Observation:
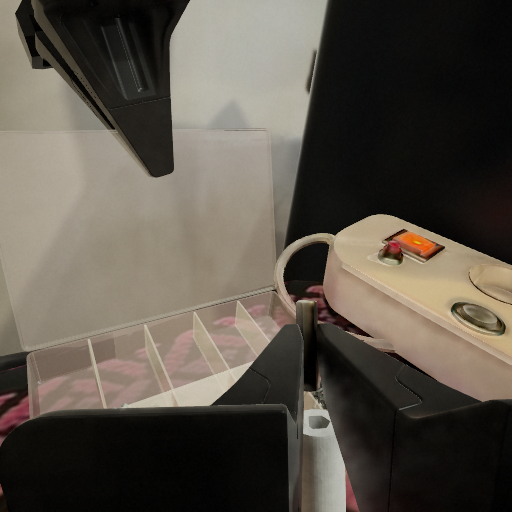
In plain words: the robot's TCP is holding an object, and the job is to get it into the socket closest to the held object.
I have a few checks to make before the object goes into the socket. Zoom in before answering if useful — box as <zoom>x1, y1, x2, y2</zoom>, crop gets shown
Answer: <zoom>200, 260, 400, 460</zoom>
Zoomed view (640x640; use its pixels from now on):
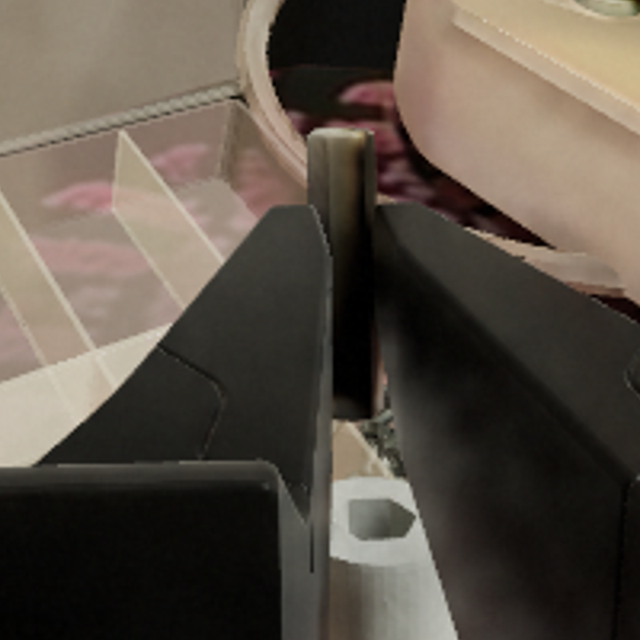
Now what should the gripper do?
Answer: Swing the object's rear end 5 deg toward the camera, pivoting on its leading end. Shift the object 2.0 mm right and 1.7 mm away from the camera. Then slide it straight in.
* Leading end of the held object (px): (350, 411)
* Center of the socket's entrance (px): (375, 518)
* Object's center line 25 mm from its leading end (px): (340, 142)
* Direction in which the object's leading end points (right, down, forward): [0.04, 1.00, 0.00]
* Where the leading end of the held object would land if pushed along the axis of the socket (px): (354, 527)
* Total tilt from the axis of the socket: 5 deg
